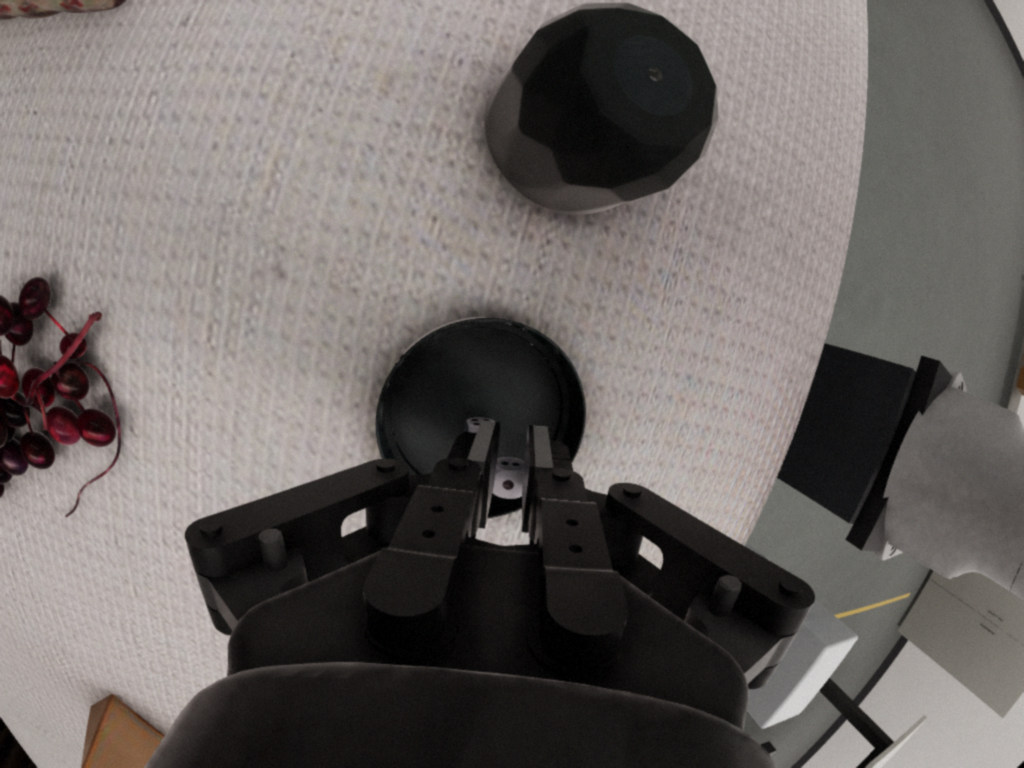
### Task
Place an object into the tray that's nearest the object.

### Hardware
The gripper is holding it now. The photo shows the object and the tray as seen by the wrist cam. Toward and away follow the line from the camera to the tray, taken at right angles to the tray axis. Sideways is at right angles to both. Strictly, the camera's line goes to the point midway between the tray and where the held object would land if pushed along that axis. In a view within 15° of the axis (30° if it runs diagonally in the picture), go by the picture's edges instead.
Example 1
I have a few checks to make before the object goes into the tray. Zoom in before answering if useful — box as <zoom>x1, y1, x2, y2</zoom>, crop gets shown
<zoom>270, 160, 700, 590</zoom>
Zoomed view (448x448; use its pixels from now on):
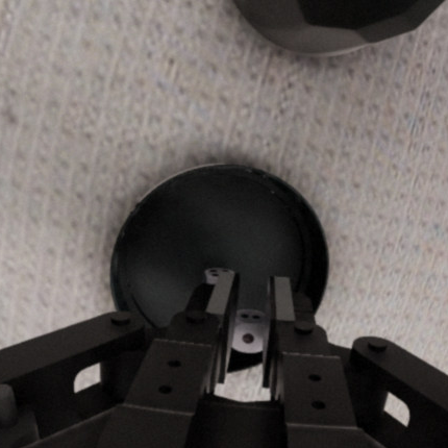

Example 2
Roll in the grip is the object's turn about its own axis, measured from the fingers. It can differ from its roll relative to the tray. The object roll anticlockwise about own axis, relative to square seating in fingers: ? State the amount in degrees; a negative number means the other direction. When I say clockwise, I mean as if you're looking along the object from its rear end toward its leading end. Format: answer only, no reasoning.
0

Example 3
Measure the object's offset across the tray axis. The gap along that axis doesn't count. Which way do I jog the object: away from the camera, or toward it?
toward

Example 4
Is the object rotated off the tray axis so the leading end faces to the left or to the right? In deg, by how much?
15° right

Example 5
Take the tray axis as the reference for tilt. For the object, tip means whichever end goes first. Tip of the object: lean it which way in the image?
Left
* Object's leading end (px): (249, 323)
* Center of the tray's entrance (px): (224, 278)
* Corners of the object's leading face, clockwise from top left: (235, 307), (267, 311), (263, 338), (232, 335)
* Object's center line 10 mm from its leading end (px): (248, 336)
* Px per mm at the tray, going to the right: 2.8
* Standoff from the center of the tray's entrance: 6 mm
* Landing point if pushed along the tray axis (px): (246, 317)
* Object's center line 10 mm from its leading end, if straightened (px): (256, 336)
